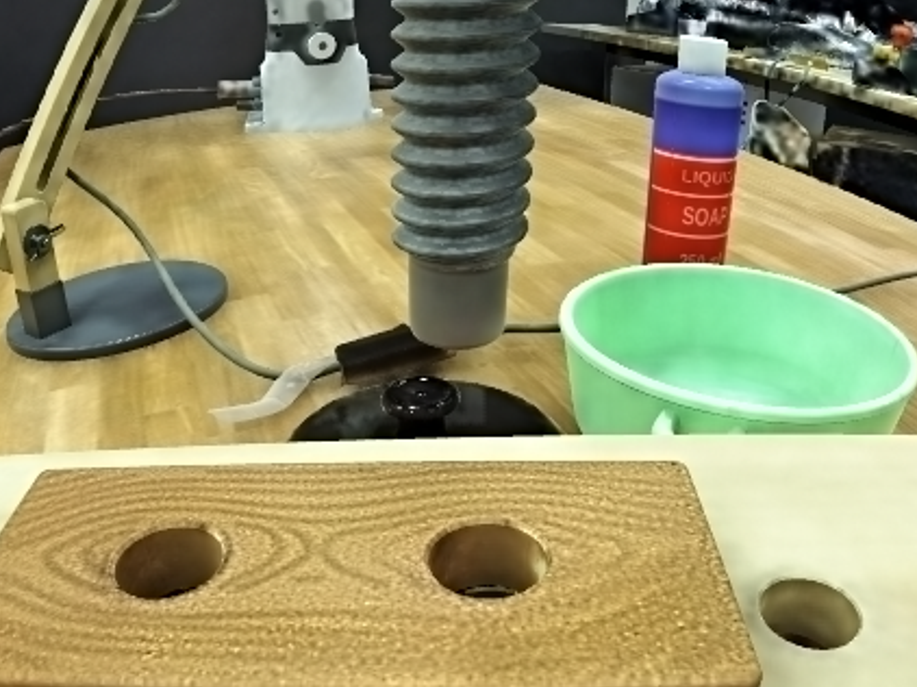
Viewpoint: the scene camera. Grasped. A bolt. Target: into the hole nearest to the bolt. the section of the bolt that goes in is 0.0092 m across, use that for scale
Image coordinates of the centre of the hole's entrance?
(487, 556)

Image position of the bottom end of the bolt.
(457, 329)

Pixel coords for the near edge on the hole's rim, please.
(489, 595)

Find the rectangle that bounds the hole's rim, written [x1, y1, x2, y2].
[427, 520, 547, 595]

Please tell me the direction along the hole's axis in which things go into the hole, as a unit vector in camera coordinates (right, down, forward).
[-0.02, 0.81, 0.59]

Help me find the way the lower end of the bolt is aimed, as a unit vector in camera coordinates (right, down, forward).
[-0.05, 0.76, 0.65]

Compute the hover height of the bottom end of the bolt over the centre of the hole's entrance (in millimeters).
28.6

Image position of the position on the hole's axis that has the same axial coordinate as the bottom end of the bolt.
(489, 311)

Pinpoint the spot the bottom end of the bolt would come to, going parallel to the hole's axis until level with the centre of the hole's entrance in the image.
(461, 579)

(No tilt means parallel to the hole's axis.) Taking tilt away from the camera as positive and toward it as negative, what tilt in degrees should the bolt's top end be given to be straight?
+5°

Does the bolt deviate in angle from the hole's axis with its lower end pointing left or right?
Left

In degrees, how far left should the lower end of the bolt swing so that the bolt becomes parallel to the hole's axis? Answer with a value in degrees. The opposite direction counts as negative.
-2

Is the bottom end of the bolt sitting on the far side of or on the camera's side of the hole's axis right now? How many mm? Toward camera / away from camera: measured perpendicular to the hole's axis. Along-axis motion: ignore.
4.0 mm to the camera's side

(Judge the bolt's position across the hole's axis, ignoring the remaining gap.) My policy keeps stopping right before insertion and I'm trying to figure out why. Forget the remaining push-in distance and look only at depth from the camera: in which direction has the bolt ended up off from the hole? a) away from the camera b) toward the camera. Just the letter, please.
b

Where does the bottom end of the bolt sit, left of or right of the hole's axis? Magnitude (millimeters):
2.9 mm left

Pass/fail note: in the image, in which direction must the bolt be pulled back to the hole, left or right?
Right
